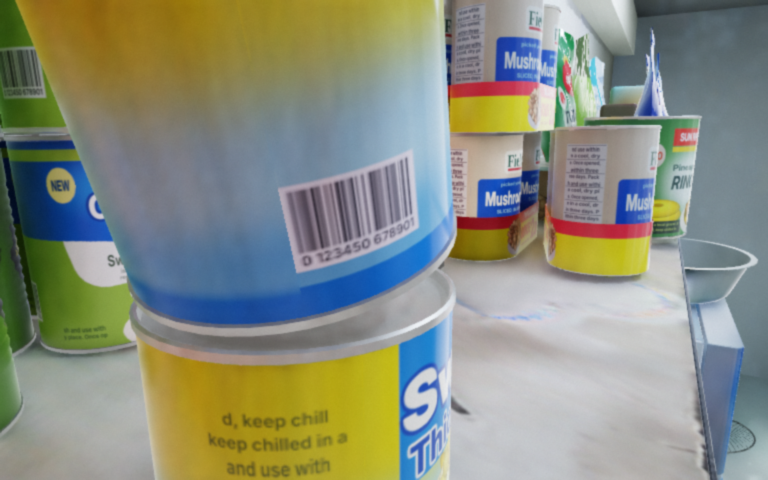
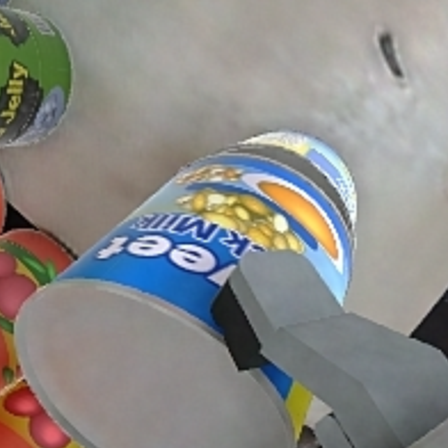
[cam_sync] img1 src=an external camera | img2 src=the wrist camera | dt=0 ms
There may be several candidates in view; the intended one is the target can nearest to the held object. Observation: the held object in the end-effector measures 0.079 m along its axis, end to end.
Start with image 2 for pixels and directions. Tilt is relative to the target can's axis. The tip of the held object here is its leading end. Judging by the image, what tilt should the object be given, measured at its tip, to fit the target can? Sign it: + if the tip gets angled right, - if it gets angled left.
-6°
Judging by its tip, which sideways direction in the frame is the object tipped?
Right
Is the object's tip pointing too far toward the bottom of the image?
No
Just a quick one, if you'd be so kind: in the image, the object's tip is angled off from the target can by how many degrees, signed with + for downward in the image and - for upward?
-14°
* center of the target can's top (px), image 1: (300, 284)
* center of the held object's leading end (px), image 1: (298, 237)
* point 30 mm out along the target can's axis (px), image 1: (293, 160)
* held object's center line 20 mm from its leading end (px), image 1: (281, 156)
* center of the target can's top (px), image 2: (254, 242)
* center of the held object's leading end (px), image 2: (247, 251)
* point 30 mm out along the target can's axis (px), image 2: (234, 268)
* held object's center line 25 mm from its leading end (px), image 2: (221, 291)
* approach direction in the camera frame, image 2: [0.27, -0.02, 0.96]
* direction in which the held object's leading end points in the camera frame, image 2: [0.36, -0.26, 0.89]
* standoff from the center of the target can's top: 11.9 mm
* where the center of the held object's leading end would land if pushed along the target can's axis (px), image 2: (254, 242)
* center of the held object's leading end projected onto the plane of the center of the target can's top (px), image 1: (301, 284)
